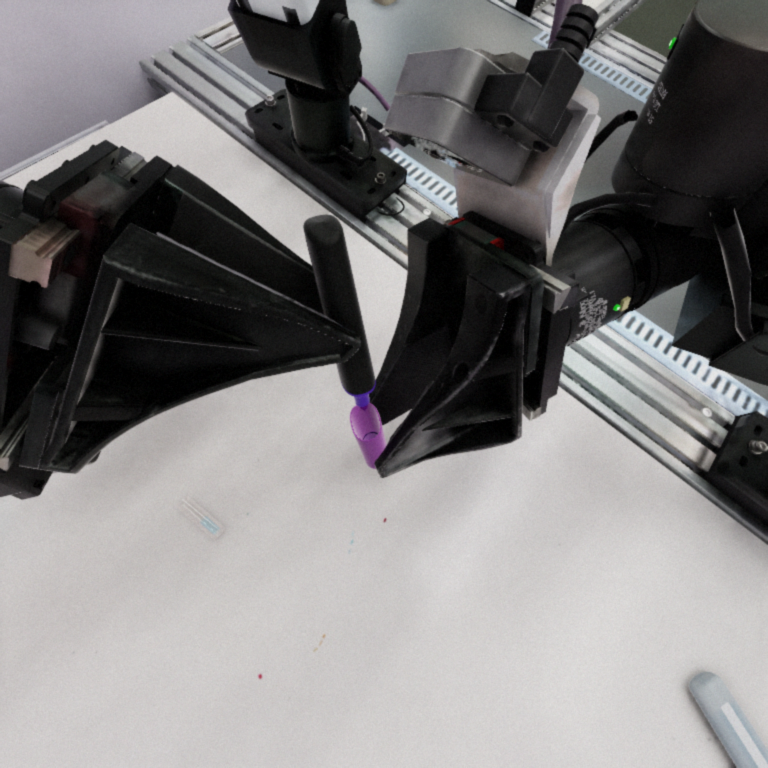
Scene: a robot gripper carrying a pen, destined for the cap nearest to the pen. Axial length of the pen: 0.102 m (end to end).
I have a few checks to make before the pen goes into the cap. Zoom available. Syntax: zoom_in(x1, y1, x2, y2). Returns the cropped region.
zoom_in(310, 350, 420, 460)
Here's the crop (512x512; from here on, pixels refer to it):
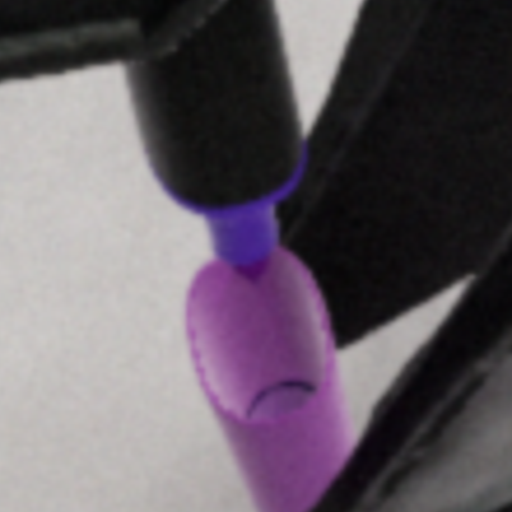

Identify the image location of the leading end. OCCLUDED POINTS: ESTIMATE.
(252, 275)

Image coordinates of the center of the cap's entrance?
(257, 329)

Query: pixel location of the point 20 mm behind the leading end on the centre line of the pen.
(226, 162)

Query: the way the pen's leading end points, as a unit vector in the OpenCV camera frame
[0.10, 0.68, 0.72]

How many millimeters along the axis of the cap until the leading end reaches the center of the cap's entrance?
0 mm

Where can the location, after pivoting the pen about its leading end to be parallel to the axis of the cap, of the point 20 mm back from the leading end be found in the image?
(217, 163)

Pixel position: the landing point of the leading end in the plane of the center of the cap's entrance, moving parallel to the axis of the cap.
(253, 277)

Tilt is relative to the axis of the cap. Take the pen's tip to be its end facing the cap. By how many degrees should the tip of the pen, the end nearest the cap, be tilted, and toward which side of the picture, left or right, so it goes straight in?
3° to the right

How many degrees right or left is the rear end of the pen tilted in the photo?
3° right.

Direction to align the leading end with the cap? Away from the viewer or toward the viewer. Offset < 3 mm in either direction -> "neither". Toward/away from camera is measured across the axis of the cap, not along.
Toward

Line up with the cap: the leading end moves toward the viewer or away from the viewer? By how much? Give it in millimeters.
8 mm toward
